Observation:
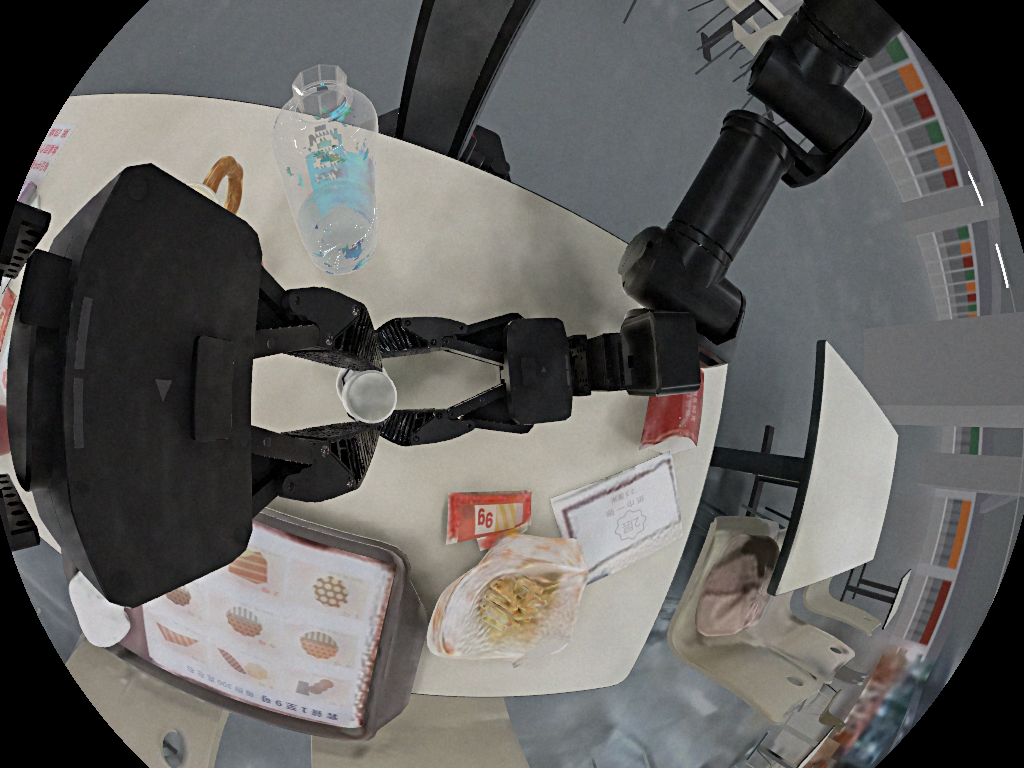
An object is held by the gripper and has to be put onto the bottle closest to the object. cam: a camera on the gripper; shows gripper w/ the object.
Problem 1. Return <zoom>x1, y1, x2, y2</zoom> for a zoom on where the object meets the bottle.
<zoom>320, 340, 420, 440</zoom>
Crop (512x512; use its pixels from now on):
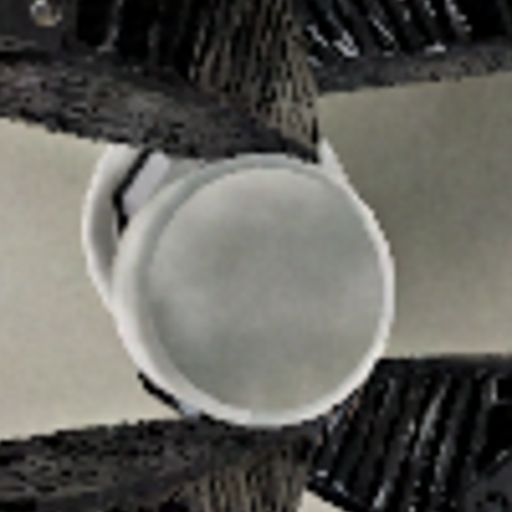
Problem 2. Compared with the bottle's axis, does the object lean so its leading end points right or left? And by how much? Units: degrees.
11° left
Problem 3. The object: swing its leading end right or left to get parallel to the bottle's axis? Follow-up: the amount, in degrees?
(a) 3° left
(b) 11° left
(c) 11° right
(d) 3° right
c
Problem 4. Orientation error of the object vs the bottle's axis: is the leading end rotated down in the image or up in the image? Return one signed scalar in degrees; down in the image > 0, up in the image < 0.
-1
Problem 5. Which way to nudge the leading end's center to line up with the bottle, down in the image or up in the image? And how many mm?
9.1 mm up
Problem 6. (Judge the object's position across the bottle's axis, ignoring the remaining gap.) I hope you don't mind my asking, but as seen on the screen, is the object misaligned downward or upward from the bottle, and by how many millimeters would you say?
Downward, 9.1 mm
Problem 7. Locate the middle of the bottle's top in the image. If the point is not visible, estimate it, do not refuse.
(199, 212)
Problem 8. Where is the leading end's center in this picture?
(228, 288)
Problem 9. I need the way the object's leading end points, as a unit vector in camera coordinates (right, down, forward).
[-0.53, 0.03, 0.85]
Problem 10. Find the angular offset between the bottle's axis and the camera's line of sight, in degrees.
5
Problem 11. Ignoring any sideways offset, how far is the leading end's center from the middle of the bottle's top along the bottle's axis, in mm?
Hard to tell from nearly end-on: probably 11 to 35 mm. A look from the side would help.
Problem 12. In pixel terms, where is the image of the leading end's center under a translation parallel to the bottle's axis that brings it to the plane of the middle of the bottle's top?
(234, 289)
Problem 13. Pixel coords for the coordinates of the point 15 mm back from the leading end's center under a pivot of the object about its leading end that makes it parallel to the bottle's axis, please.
(221, 287)
